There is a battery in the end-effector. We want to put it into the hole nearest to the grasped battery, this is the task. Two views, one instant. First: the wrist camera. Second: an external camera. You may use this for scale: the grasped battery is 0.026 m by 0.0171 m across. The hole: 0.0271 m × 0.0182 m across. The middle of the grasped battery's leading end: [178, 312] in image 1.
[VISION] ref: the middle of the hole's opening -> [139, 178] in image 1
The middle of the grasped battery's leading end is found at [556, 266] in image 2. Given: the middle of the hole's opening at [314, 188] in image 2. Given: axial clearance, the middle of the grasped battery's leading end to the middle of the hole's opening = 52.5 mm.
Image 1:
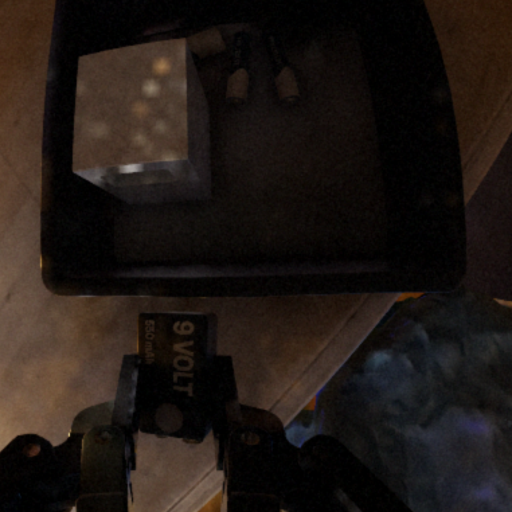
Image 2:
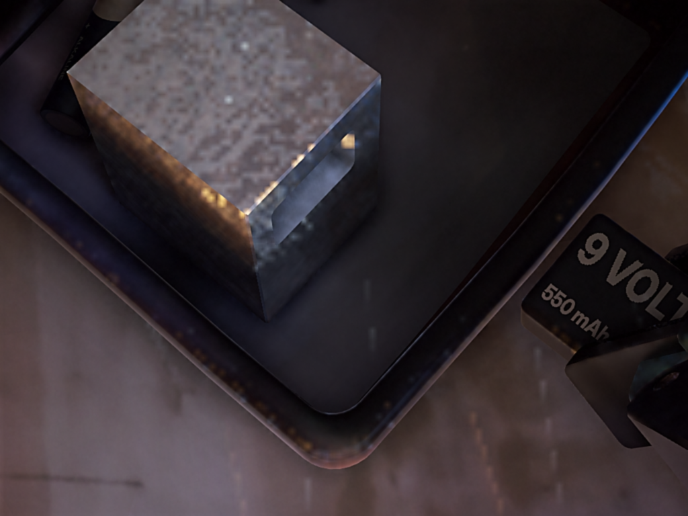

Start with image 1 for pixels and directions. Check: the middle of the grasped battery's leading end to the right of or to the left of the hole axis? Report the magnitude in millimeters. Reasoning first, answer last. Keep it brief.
Leading end at [178, 312], hole at [139, 178]
Gap along the axis ≈ 52.5 mm
Pushed straight in, it lands at [176, 169]
Its miss has a component of 37.2 px to the right
Scale that way ≈ 2.66 px/mm
Offset = 37.2 / 2.66 = 14.0 mm
Answer: 14.0 mm right
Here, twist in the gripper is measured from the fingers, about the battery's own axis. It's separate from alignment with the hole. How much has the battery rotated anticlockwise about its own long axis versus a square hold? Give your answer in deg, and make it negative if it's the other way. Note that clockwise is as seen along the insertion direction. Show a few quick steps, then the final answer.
Across its leading end, its midline runs from [145, 311] to [212, 313]
Square in the fingers, that would run from [142, 312] to [213, 312]
So it's rolled about 21° anticlockwise
Answer: 21
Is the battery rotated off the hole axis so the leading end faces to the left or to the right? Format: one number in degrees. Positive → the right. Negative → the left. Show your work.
Leading end at [178, 312]
30 mm back along its center line: [177, 393]
If it were straight, that would be at [179, 392]
The difference has a component of 1.7 px to the left
At about 2.68 px/mm, that's 1.7 / 2.68 = 0.6 mm
Its tail end leans asin(0.6 / 30) = 1° that way, so its leading end points to the right
Answer: 1
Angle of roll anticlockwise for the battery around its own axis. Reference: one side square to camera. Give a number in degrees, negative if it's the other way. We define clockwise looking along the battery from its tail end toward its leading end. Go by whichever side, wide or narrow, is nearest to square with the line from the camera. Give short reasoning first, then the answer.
Across its leading end, its midline runs from [145, 311] to [212, 313]
Square to the camera, that would run from [142, 312] to [213, 312]
So it's rolled about 21° anticlockwise
Answer: 21
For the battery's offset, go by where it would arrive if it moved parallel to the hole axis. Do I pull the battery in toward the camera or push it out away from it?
Push it out away from the camera, 11.2 mm.
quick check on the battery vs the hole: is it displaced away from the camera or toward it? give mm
toward the camera, 11.2 mm
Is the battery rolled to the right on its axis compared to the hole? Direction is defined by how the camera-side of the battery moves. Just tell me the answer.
No
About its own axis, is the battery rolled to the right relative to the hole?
No
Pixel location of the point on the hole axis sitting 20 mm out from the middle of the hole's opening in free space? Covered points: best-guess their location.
[139, 227]
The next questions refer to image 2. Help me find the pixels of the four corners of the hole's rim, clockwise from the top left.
[354, 126], [354, 165], [275, 247], [270, 213]
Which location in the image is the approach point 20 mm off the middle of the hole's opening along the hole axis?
[384, 242]
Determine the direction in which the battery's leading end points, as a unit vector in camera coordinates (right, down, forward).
[-0.75, -0.60, 0.28]
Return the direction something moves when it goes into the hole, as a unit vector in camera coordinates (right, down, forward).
[-0.76, -0.60, 0.26]
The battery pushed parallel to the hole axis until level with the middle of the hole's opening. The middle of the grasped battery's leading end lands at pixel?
[362, 122]
